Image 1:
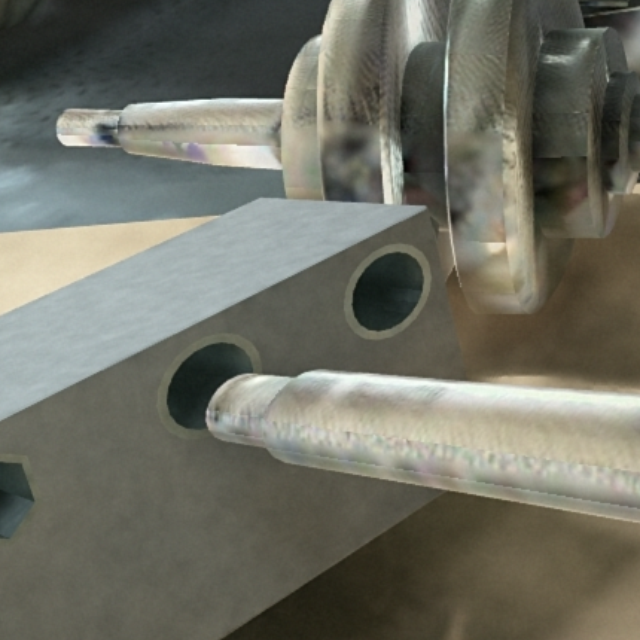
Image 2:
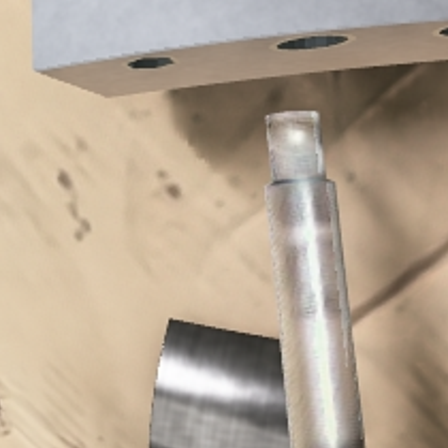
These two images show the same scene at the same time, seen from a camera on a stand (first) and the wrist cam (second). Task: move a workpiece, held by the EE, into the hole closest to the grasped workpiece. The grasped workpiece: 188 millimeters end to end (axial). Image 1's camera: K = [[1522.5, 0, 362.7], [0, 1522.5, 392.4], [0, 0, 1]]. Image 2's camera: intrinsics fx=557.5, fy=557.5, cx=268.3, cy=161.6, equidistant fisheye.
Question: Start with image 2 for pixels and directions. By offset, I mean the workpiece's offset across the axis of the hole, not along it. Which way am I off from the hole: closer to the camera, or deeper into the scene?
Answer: Closer to the camera.

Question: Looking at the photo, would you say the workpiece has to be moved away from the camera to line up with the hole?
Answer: Yes

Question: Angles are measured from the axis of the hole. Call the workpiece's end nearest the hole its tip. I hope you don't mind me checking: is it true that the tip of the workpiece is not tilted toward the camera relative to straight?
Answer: Yes

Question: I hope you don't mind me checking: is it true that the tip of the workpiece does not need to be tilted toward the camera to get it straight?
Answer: No

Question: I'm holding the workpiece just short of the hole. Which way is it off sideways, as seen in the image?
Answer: Left.

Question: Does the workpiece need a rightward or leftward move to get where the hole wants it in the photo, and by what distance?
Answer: Rightward, 7 mm

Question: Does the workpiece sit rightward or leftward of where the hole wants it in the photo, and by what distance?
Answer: Leftward, 7 mm
